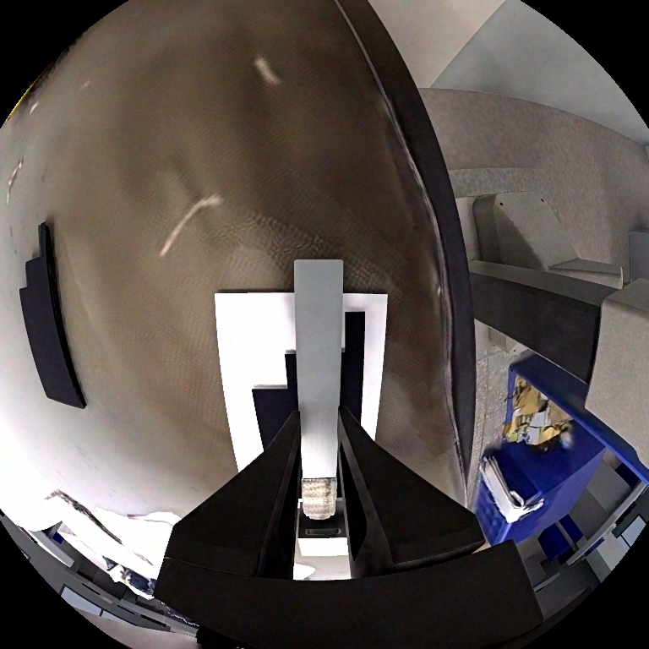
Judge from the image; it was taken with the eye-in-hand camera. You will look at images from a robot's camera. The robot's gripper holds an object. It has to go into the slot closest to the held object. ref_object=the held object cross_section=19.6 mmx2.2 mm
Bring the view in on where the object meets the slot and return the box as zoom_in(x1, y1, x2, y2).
zoom_in(270, 430, 380, 540)
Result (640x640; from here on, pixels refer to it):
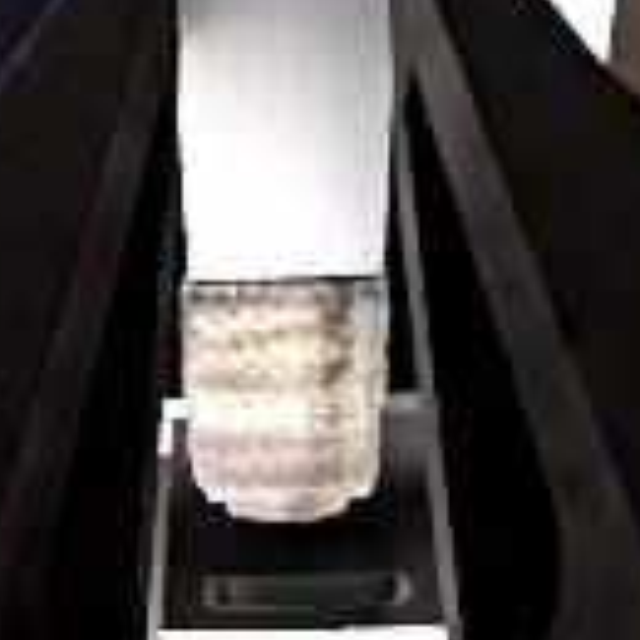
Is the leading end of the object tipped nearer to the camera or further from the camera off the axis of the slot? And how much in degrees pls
0°
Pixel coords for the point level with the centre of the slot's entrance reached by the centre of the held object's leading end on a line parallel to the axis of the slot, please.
[292, 579]
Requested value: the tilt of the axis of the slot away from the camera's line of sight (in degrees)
28
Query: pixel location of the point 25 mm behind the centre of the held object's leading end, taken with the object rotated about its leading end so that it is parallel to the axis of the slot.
[278, 390]
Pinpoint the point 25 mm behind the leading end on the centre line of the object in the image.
[285, 390]
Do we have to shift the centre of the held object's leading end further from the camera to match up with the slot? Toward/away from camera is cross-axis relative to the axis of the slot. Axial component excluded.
no
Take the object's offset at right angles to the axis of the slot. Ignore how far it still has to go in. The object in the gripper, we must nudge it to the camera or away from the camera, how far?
To the camera, 2 mm.
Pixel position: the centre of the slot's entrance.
[307, 591]
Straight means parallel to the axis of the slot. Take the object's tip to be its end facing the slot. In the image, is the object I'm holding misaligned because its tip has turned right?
No
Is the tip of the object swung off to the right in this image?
No.
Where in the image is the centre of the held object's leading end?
[287, 513]
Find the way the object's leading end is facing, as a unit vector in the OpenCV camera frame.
[-0.01, 0.96, 0.29]
